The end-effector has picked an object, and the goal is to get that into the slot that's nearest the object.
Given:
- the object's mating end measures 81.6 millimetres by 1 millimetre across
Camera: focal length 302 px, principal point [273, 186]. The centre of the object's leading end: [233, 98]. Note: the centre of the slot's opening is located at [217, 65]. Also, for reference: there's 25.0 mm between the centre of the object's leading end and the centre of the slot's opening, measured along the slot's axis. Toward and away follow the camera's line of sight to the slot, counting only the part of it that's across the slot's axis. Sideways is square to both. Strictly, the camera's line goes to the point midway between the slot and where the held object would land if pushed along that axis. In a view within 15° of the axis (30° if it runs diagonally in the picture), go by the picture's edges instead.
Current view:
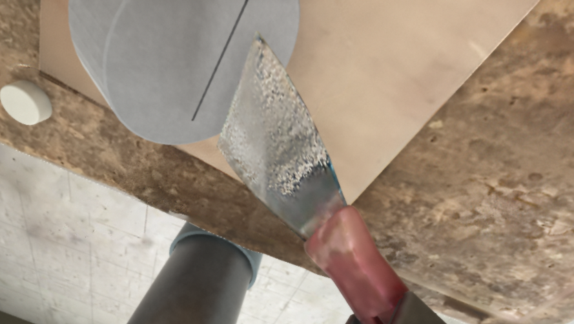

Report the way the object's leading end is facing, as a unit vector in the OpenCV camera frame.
[-0.54, -0.78, 0.32]

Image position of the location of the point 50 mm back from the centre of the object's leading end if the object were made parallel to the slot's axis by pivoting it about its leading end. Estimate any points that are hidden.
[288, 161]

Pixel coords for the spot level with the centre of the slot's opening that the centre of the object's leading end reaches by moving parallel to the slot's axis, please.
[209, 71]

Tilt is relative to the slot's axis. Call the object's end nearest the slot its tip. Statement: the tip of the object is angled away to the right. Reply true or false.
true

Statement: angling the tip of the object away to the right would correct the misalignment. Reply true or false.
false

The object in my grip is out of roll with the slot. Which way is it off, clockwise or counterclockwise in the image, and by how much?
Counterclockwise, by 14.4°.

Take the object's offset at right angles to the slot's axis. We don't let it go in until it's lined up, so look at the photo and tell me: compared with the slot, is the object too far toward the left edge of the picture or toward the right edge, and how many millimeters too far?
Toward the left edge, 5.8 mm

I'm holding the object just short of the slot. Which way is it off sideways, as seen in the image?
Left.
